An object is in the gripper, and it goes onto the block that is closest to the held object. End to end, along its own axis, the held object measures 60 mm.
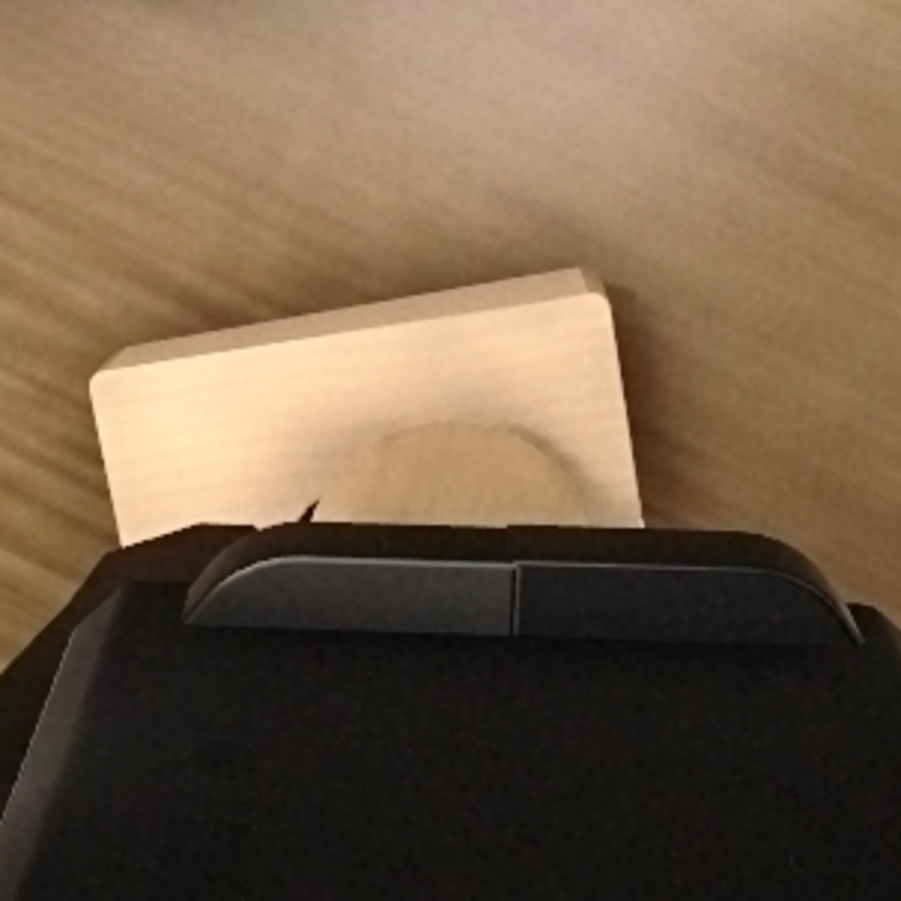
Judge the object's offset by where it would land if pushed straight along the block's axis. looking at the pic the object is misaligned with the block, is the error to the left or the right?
to the right
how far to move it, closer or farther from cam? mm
farther, 4 mm
